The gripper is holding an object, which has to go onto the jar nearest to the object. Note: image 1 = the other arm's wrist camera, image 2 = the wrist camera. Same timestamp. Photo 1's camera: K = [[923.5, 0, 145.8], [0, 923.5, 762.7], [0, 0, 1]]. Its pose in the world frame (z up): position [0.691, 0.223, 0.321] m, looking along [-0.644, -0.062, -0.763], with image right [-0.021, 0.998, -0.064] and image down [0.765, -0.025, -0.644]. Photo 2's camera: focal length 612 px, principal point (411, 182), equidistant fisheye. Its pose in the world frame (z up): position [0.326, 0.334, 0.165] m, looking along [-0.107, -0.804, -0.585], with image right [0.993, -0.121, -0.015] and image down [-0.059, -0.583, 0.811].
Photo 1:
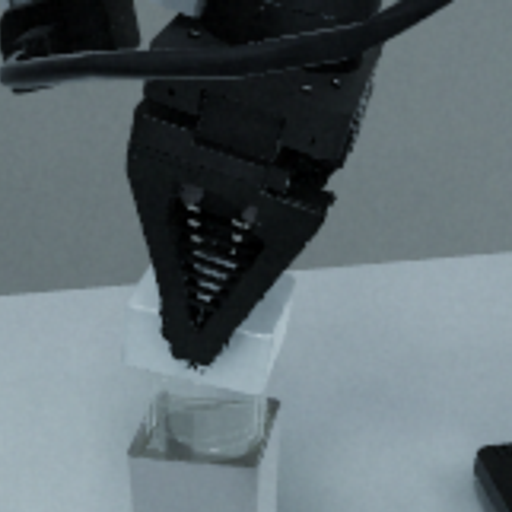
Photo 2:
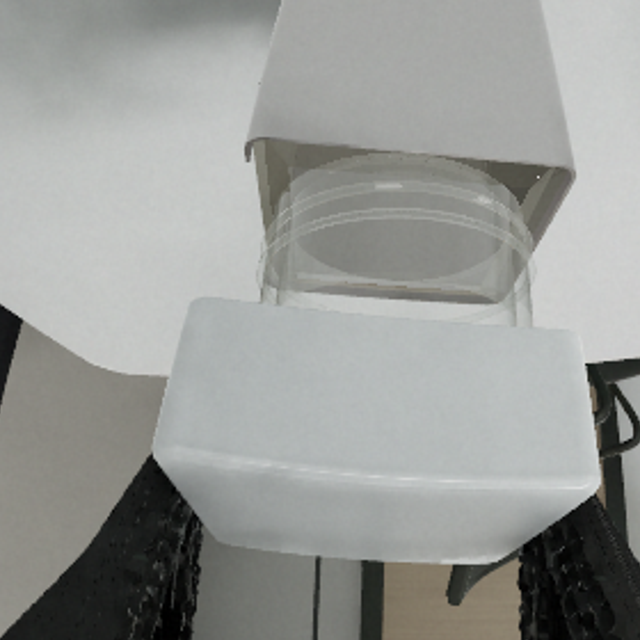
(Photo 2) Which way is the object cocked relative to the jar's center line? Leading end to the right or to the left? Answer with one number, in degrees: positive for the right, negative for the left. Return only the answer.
0.8

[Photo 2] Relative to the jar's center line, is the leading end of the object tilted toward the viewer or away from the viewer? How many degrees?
9.3 degrees away

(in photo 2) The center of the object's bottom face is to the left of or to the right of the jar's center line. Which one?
left

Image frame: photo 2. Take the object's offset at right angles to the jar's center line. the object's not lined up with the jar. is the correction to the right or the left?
to the right

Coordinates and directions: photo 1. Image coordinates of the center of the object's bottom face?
(205, 347)

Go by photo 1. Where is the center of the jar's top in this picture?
(204, 382)

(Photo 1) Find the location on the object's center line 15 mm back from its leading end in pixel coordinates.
(211, 311)

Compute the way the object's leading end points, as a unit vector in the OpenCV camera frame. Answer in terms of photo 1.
[-0.10, 0.63, 0.77]

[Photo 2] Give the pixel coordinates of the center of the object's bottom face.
(373, 402)

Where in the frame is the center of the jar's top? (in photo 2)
(395, 334)

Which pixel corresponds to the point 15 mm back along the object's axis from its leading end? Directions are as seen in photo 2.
(369, 480)

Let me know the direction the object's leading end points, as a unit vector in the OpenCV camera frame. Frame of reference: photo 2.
[0.02, -0.71, 0.71]

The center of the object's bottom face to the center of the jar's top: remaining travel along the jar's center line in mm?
14 mm

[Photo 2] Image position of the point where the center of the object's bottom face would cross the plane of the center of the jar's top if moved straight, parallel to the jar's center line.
(376, 333)

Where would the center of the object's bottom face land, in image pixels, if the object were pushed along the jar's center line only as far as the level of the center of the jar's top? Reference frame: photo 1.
(206, 378)
